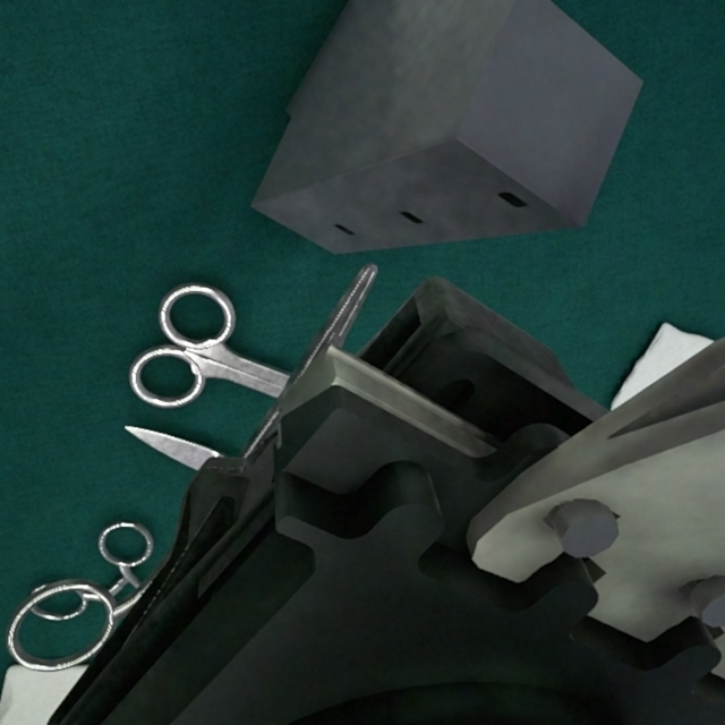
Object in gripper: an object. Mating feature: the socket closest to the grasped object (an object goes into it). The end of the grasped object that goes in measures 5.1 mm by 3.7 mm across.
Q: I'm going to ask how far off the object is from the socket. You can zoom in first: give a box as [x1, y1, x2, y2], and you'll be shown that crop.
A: [260, 170, 480, 390]
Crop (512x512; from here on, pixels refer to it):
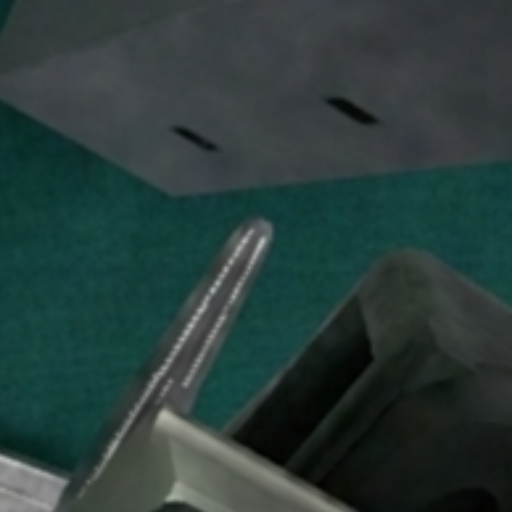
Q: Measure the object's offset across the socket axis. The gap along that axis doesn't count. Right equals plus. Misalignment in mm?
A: -4 mm
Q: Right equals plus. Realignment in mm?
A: 4 mm
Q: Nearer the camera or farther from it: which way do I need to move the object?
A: Nearer the camera.
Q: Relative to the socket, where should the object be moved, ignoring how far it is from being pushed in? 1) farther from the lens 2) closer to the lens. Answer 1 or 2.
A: 2
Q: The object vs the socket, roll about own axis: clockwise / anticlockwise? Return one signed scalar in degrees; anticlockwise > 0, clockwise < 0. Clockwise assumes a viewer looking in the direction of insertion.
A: 0
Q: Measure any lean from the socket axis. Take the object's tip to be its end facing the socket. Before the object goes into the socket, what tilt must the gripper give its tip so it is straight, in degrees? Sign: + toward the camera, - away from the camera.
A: -8°
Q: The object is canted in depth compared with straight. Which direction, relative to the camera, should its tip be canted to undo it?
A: Away from the camera
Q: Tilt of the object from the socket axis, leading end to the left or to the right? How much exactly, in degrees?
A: Right, 7°
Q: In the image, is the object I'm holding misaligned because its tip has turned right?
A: Yes
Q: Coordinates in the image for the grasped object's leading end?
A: (263, 220)
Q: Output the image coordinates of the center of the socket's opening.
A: (352, 111)
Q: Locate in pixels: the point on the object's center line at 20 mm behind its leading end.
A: (168, 379)
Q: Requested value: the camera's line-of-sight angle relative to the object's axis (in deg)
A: 85°
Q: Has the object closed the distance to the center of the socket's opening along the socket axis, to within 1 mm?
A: No
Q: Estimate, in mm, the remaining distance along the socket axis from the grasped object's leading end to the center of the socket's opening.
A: 13 mm
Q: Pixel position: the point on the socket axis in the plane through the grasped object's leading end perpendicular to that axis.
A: (302, 225)
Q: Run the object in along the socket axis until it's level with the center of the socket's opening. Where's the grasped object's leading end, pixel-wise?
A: (312, 109)
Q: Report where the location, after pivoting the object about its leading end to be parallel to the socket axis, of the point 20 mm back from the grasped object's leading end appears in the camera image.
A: (189, 388)
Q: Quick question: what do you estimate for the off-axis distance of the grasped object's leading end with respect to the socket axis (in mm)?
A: 7 mm
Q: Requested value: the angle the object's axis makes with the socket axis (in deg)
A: 11°
